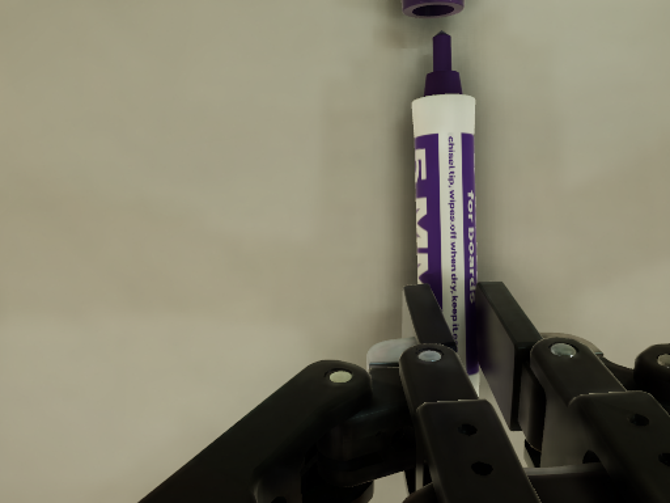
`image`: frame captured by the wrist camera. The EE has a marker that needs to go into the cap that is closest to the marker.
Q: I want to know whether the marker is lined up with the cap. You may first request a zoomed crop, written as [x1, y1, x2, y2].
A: [380, 0, 550, 170]
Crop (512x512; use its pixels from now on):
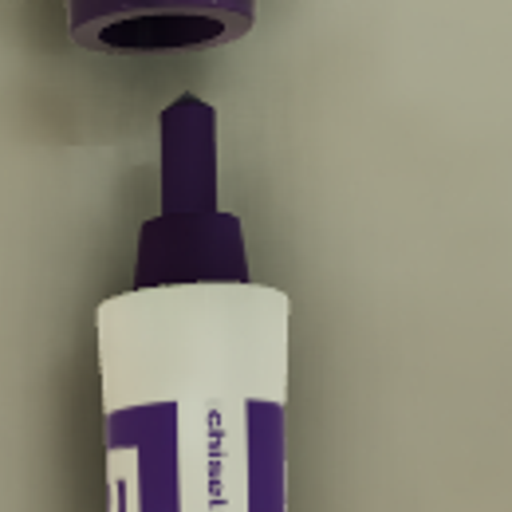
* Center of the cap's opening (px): (161, 32)
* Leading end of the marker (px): (186, 90)
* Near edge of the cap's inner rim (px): (160, 14)
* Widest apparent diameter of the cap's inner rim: 127 px
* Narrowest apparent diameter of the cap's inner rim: 34 px
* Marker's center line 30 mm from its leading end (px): (194, 423)
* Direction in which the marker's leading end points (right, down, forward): [-0.03, -1.00, -0.02]
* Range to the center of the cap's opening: 18.4 cm
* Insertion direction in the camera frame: [-0.02, -1.00, -0.10]
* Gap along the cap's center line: 5 mm
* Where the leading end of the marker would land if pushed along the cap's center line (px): (186, 35)
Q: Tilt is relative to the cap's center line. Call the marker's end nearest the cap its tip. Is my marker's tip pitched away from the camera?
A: Yes.
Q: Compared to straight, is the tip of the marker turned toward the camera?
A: No
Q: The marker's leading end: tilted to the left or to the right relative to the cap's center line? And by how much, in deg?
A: Left, 1°
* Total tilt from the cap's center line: 4°
